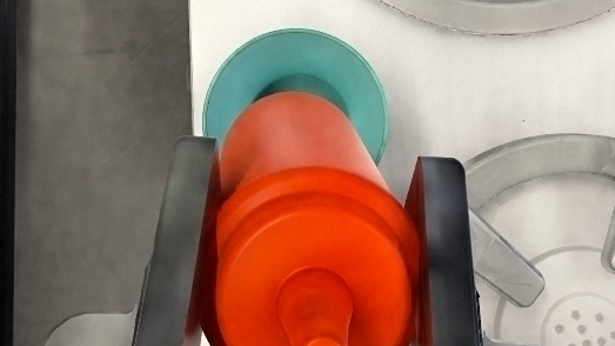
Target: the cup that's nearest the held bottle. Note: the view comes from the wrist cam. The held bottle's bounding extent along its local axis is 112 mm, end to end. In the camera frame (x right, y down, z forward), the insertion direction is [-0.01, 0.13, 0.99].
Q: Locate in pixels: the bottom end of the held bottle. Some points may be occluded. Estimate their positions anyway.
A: (291, 160)
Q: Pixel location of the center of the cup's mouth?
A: (295, 120)
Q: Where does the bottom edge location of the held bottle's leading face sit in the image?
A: (291, 229)
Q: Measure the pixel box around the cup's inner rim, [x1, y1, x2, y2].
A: [207, 32, 384, 210]
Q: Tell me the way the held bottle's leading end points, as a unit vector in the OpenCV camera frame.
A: [-0.07, -0.07, 1.00]
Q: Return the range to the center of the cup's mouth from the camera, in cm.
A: 22.0 cm
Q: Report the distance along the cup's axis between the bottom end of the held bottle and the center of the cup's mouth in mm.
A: Can't tell exactly when looking along the axis: roughly 0 to 23 mm. A side view would settle it.
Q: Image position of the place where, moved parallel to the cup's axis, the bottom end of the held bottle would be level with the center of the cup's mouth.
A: (292, 160)
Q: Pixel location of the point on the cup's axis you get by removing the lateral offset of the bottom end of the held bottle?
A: (295, 119)
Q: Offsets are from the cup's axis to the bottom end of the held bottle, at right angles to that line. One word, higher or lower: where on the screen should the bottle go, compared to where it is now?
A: higher
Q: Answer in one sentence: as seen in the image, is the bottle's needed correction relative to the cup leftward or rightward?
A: Its needed correction is rightward.
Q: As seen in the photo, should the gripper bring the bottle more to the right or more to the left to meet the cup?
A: It should bring it more to the right.
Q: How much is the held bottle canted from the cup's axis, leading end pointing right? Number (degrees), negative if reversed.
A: -3
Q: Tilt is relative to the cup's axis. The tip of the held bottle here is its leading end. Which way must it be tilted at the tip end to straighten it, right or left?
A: right
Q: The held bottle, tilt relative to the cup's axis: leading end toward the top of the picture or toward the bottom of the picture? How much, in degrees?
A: up, 11°
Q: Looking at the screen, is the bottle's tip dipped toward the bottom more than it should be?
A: No
